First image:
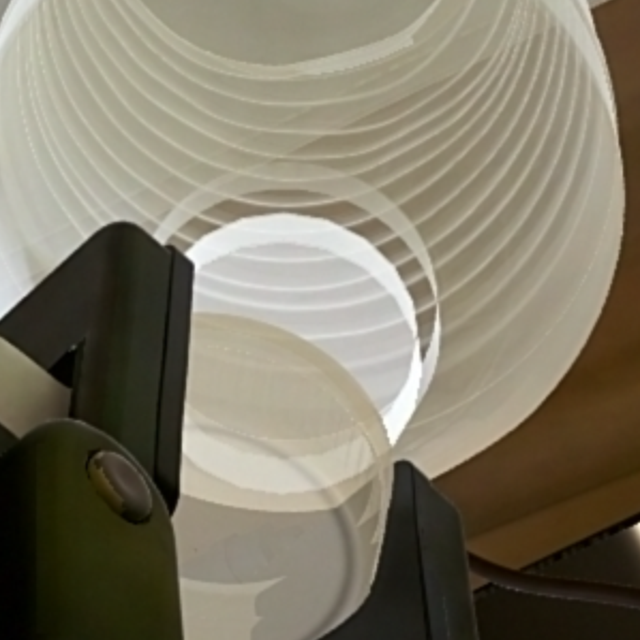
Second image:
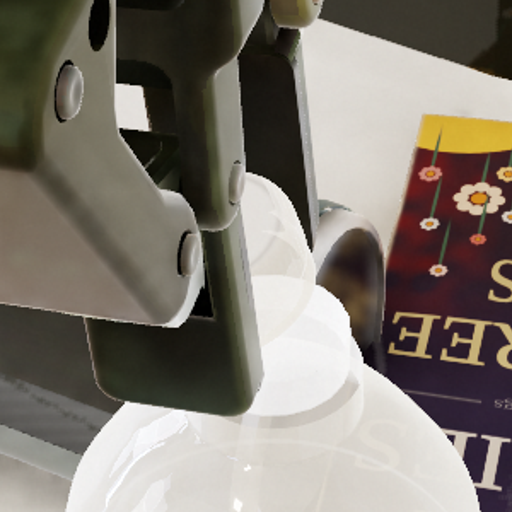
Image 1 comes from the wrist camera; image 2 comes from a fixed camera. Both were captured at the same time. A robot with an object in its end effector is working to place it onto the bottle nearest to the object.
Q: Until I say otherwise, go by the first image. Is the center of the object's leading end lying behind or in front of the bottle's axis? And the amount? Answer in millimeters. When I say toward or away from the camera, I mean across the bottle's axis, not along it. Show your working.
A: The first image: leading end at (214, 458), bottle at (282, 369)
The second image: leading end at (217, 292), bottle at (271, 326)
Let g be the gap along the axis, d the offset away from the first image's camera, and s the offset to the right in the first image
s ≈ -4.9 mm
In the first image it looks 7.1 mm out along the axis: 0.4 g + 0.92 d + 0.03 s = 7.1
In the second image it looks 4.8 mm out along the axis: 0.73 g - 0.3 d - 0.61 s = 4.8
Solving: g = 4.9 mm, d = 5.8 mm
=> behind, 5.8 mm

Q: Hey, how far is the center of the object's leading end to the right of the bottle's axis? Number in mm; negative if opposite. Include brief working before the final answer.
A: Leading end at (214, 458), bottle at (282, 369)
Gap along the axis ≈ 4.8 mm
Pushed straight on, it lands at (217, 432)
Its miss has a component of 61.9 px to the left
Scale that way ≈ 12.6 px/mm
Offset = 61.9 / 12.6 = 4.9 mm
=> -4.9

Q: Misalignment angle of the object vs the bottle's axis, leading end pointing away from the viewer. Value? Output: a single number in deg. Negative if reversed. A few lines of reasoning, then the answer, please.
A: If it were straight, the object would be seen about 26° from end-on
It's seen about 38° from end-on
Its tail end leans 38 - 26 = 12° away from the viewer, so its leading end points toward the viewer
=> -12

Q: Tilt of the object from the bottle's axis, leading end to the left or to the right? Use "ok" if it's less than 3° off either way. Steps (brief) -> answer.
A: Leading end at (214, 458)
10 mm back along its center line: (197, 538)
If it were straight, that would be at (210, 516)
The difference has a component of 11.0 px to the left
At about 13.42 px/mm, that's 11.0 / 13.42 = 0.8 mm
Its tail end leans asin(0.8 / 10) = 5° that way, so its leading end points to the right
=> right

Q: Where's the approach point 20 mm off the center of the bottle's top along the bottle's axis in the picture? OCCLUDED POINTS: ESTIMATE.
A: (279, 481)

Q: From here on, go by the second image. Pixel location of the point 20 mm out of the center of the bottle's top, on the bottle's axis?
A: (270, 215)

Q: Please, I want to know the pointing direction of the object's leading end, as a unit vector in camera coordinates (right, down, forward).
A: [0.28, 0.75, 0.60]

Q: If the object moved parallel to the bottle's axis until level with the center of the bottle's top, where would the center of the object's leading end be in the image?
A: (218, 317)
